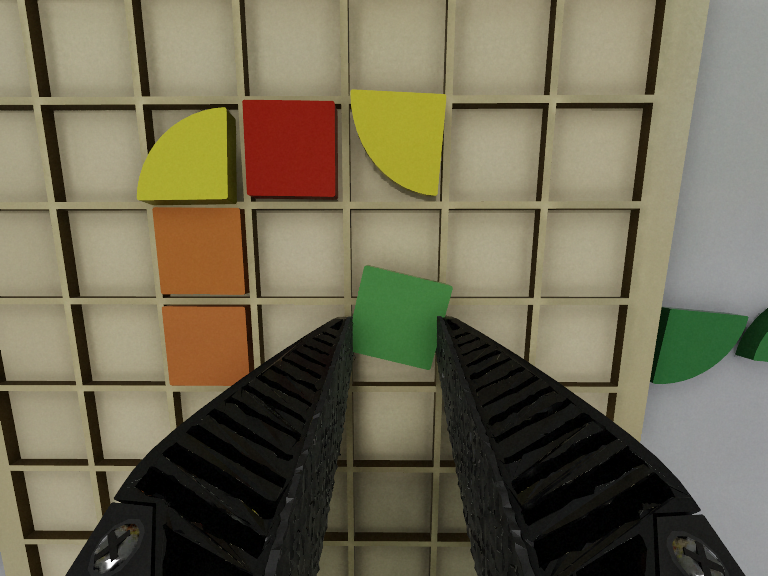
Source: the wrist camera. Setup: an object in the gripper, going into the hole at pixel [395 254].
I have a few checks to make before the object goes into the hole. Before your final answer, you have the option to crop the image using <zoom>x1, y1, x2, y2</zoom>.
<zoom>240, 90, 590, 440</zoom>
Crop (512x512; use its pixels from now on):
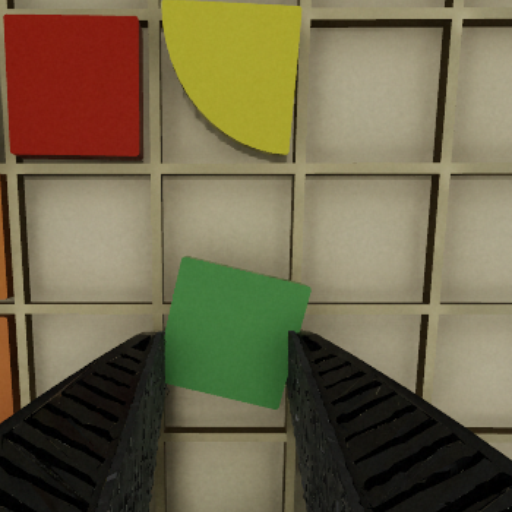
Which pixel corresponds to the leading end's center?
[230, 329]
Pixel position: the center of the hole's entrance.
[227, 240]
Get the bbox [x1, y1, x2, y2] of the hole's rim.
[160, 172, 295, 305]
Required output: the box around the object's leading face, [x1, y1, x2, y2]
[157, 254, 307, 400]
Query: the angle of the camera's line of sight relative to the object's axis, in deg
13.7°
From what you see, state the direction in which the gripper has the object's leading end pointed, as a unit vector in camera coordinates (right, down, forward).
[0.03, -0.14, 0.99]
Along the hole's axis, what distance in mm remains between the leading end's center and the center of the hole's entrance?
Unclear when looking along the axis: probably 0 to 11 mm. A side view would help.
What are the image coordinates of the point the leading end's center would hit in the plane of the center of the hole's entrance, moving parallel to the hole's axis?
[230, 326]
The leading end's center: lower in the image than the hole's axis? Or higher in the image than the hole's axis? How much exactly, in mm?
Lower, 18.9 mm
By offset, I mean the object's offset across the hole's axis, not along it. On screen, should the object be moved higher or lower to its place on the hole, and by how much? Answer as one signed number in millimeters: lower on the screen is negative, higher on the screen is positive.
+18.9 mm
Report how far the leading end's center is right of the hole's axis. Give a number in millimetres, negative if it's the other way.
0.8
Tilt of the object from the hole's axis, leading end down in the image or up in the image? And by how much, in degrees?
Up, 0.4°
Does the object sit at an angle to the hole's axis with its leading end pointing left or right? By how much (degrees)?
Right, 1.5°
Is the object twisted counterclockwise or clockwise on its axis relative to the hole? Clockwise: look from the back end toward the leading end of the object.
Clockwise
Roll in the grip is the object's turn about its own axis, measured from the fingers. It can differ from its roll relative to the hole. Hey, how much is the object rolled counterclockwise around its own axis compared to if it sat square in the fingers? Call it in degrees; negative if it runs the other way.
-13.9
